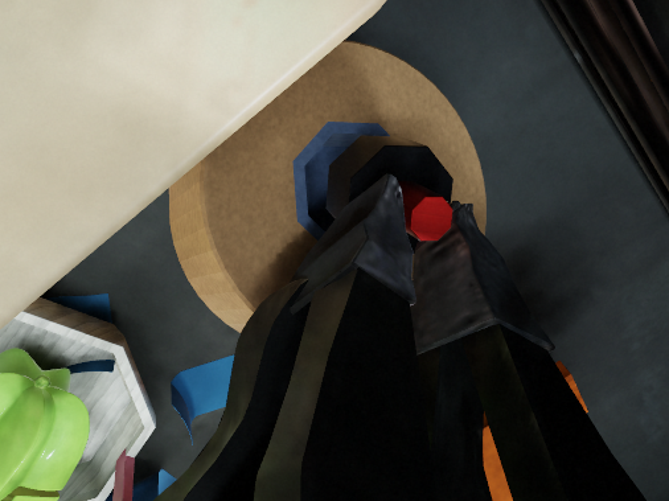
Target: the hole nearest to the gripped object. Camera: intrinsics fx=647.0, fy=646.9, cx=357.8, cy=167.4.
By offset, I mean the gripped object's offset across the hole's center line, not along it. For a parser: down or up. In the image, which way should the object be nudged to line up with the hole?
up
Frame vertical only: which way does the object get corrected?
Toward the top
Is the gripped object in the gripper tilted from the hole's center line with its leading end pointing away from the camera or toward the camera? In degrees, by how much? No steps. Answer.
away, 13 degrees
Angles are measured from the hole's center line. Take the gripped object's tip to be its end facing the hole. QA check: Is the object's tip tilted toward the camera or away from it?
The tip is tilted 13° away from the camera.
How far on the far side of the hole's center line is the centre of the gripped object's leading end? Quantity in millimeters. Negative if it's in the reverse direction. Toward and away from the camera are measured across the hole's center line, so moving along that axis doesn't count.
+0.2
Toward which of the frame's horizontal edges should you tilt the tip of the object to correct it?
Toward the bottom edge
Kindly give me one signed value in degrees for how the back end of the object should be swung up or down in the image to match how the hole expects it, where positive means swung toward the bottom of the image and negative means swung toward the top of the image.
-19°
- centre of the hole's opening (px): (359, 189)
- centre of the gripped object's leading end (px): (375, 186)
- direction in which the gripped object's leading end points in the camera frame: [-0.36, -0.19, 0.92]
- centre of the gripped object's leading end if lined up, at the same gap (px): (374, 184)
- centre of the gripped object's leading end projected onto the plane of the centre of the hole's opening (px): (361, 192)
